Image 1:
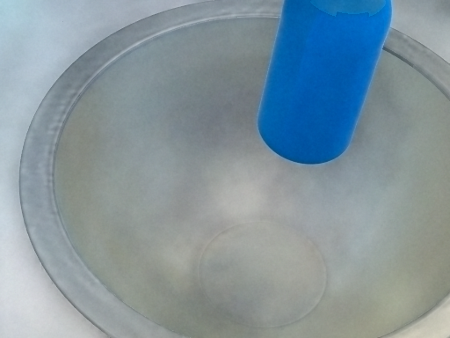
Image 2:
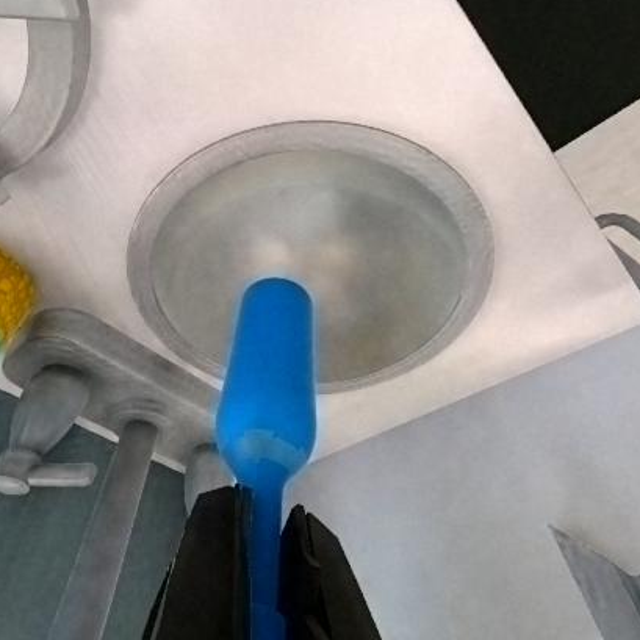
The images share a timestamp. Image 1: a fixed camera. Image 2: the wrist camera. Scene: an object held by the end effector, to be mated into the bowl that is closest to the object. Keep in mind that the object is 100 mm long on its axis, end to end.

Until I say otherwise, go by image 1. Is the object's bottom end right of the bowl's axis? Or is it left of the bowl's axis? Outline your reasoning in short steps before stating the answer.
Leading end at (303, 130), bowl at (272, 163)
Gap along the axis ≈ 6.7 mm
Pushed straight in, it lands at (301, 144)
Its miss has a component of 26.1 px right
Scale that way ≈ 3.04 px/mm
Offset = 26.1 / 3.04 = 8.6 mm
So: right

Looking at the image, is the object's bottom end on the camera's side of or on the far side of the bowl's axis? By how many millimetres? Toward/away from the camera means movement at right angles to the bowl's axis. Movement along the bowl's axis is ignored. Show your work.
Image 1: leading end at (303, 130), bowl at (272, 163)
Image 2: leading end at (277, 302), bowl at (306, 292)
Let g be the gap along the axis, d the offset away from image 1's camera, and s the offset to the right in image 1
s ≈ 8.6 mm
In image 1 it looks 11.9 mm out along the axis: 0.65 g + 0.76 d - 0.01 s = 11.9
In image 2 it looks -13.1 mm across the axis (right is positive): -0.85 d - 0.53 s = -13.1
Solving: g = 6.7 mm, d = 10.0 mm
So: far side, 10.0 mm

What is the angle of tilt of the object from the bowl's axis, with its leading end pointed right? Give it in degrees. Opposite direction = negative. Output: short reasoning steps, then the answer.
Leading end at (303, 130)
50 mm back along its center line: (335, 19)
If it were straight, that would be at (319, 16)
The difference has a component of 15.4 px right
At about 3.42 px/mm, that's 15.4 / 3.42 = 4.5 mm
Its back end leans asin(4.5 / 50) = 5° that way, so its leading end points left
So: -5

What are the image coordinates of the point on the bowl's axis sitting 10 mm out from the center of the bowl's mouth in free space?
(274, 143)

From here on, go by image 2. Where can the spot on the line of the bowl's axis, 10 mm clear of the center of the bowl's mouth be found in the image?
(307, 310)

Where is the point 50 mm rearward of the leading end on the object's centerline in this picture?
(266, 414)

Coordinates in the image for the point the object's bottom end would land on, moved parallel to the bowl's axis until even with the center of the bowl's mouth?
(277, 291)

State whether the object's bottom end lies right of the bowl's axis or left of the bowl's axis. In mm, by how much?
left, 13.2 mm

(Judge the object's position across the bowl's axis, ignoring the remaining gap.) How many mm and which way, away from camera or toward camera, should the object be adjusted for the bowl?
1.2 mm away from the camera.
